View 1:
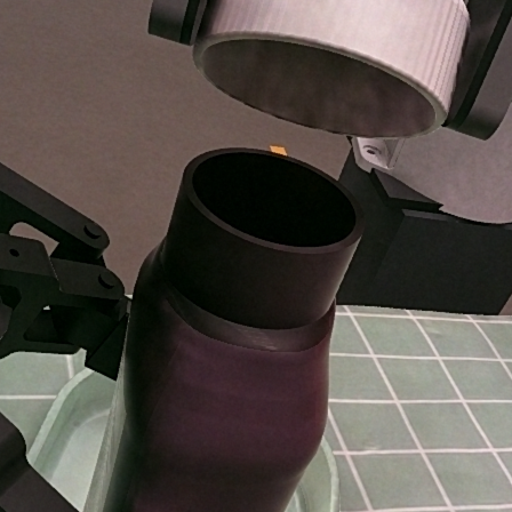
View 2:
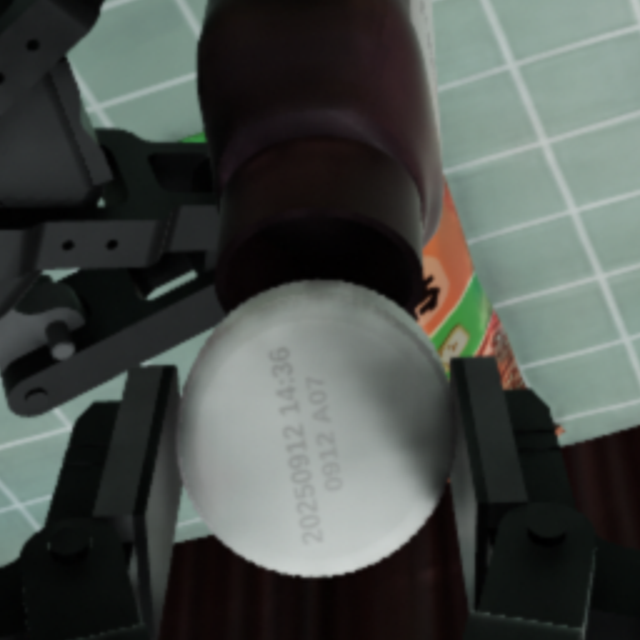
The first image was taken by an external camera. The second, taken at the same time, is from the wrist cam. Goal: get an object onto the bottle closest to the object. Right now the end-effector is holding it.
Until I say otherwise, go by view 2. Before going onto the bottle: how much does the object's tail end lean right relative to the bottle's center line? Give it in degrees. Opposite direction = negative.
-1
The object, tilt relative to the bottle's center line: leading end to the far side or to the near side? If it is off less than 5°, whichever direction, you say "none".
Far side
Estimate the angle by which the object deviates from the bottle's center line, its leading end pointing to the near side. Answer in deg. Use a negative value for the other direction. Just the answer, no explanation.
-39
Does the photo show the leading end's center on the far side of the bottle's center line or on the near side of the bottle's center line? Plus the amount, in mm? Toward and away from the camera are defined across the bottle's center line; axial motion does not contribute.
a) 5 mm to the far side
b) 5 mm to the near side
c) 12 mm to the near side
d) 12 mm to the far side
a
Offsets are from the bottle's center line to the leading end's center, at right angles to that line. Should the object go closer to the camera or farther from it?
Closer
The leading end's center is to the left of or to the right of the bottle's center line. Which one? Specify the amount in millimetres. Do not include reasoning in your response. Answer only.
0 mm
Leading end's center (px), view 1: (314, 93)
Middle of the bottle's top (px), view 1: (275, 195)
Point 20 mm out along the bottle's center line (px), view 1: (310, 94)
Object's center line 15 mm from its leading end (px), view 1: (341, 3)
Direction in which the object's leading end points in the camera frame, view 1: [-0.28, 0.96, 0.02]
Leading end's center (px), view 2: (318, 413)
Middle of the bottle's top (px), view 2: (319, 284)
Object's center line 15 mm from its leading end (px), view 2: (316, 436)
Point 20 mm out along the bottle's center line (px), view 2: (317, 379)
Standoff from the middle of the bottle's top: 22 mm
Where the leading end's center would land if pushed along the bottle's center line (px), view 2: (320, 305)
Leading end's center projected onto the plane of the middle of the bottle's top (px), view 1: (273, 209)
